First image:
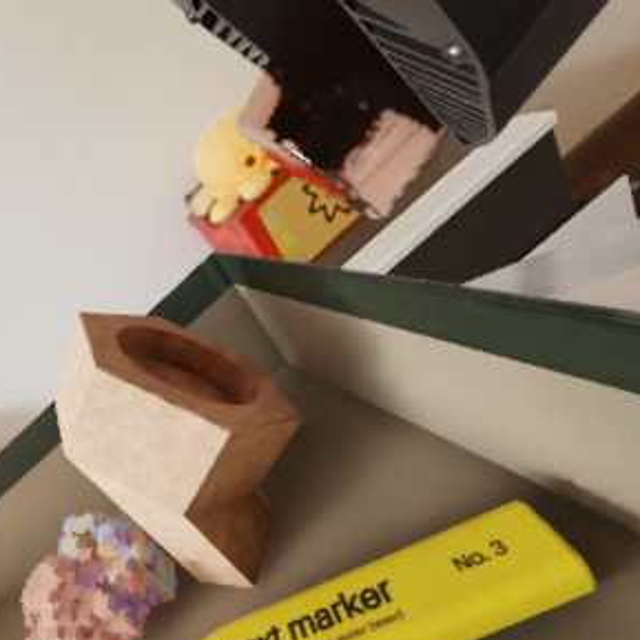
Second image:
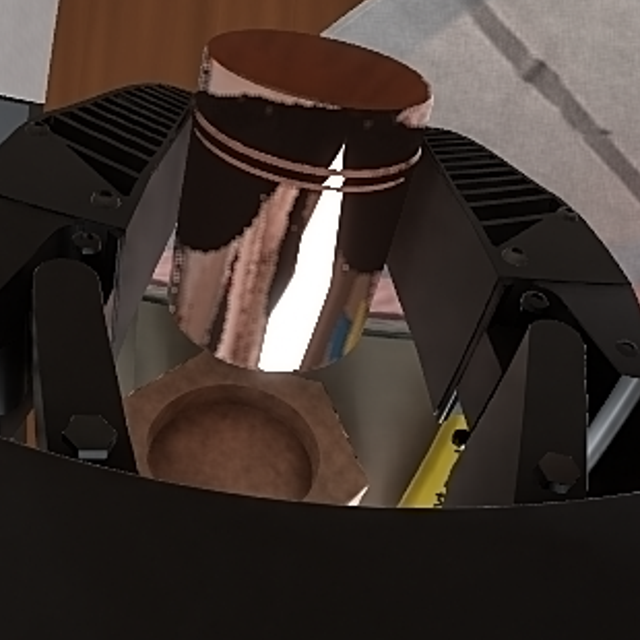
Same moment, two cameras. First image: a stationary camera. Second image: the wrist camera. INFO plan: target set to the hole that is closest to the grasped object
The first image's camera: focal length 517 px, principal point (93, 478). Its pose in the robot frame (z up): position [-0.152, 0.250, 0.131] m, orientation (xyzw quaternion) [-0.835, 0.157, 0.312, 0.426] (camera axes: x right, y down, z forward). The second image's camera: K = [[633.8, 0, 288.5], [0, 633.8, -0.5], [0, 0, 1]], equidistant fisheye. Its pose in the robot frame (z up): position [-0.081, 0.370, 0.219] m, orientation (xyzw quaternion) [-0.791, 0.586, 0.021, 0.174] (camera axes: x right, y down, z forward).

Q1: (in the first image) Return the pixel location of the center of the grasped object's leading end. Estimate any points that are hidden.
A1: (306, 174)
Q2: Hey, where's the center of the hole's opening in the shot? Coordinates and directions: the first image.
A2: (188, 362)
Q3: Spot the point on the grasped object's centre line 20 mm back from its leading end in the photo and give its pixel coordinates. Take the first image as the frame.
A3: (366, 83)
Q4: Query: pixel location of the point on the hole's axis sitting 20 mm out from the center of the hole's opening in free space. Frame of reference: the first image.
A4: (218, 297)
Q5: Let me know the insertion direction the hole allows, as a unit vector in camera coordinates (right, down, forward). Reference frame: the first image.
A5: [-0.32, 0.77, 0.56]
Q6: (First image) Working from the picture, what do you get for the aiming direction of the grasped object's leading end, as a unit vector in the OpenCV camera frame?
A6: [-0.46, 0.72, 0.52]
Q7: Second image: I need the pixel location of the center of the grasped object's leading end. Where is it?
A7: (265, 307)
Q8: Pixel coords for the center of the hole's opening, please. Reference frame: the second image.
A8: (233, 450)
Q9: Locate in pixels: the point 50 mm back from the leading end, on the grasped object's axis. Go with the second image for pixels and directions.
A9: (313, 97)
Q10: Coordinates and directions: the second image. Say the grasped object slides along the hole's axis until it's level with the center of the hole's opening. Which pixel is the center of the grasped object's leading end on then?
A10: (240, 430)
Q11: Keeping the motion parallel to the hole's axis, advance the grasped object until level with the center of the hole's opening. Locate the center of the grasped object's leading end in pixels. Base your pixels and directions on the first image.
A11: (209, 368)
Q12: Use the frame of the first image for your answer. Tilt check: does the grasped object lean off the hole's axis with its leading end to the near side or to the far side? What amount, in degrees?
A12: Near side, 3°
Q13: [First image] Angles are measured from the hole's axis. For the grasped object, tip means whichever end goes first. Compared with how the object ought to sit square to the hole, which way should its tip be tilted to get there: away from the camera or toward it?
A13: Away from the camera
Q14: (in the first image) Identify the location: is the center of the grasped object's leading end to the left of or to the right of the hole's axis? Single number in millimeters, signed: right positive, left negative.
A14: +6
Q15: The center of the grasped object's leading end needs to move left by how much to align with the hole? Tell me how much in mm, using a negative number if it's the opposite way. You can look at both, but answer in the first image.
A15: +6
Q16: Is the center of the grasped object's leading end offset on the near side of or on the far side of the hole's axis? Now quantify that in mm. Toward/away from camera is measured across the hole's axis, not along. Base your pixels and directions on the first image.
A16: Far side, 3 mm
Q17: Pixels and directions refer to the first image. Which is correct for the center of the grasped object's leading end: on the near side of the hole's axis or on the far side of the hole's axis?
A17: Far side
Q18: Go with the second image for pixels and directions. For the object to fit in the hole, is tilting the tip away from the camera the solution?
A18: Yes
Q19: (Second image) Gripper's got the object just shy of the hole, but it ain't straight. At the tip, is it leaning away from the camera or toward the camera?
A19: Toward
